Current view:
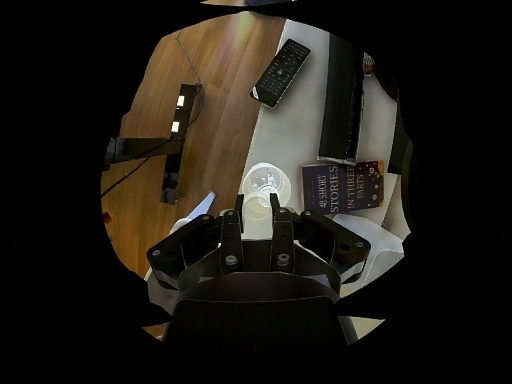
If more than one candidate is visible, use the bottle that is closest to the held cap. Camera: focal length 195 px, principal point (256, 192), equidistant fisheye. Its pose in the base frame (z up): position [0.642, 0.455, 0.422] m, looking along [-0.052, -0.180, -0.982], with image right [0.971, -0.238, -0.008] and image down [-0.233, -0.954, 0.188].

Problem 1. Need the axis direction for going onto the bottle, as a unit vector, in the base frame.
[0.00, 0.00, -1.00]

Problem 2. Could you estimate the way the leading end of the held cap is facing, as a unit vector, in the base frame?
[0.01, 0.08, -1.00]

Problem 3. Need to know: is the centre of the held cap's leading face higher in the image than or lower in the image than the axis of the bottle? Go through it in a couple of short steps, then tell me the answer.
Leading end at (257, 205), bottle at (268, 197)
Gap along the axis ≈ 21.6 mm
Pushed straight on, it lands at (257, 200)
Its miss has a component of 3.0 px toward the bottom of the picture
Scale that way ≈ 0.92 px/mm
Offset = 3.0 / 0.92 = 3.3 mm
=> Lower

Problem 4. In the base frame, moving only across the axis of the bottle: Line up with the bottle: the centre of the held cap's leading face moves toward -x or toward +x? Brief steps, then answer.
Move to the right ≈ 12.2 mm, along [0.97, -0.24, 0.00]
Move toward the bottom of the picture ≈ -3.2 mm, along [-0.24, -0.97, 0.00]
x: 12.2 × 0.97 + -3.2 × -0.24 = 12.6 mm
=> +x

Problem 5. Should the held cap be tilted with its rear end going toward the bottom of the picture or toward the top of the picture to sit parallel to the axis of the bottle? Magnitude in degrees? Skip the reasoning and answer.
4° up

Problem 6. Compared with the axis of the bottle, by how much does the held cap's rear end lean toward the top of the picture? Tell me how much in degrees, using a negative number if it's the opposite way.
-4

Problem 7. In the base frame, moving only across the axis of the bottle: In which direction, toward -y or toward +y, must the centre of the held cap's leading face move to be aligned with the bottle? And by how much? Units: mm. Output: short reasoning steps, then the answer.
Move to the right ≈ 12.2 mm, along [0.97, -0.24, 0.00]
Move toward the bottom of the picture ≈ -3.2 mm, along [-0.24, -0.97, 0.00]
y: 12.2 × -0.24 + -3.2 × -0.97 = 0.2 mm
=> 0.2 mm +y

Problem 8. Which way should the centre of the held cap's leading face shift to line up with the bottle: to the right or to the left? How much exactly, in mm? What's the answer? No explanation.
12.2 mm right

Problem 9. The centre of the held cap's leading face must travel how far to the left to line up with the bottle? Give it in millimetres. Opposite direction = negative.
-12.2

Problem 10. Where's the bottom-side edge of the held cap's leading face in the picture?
(257, 219)

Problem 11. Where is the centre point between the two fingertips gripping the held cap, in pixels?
(257, 203)

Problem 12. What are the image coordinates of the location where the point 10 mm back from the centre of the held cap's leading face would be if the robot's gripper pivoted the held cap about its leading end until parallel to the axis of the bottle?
(257, 208)
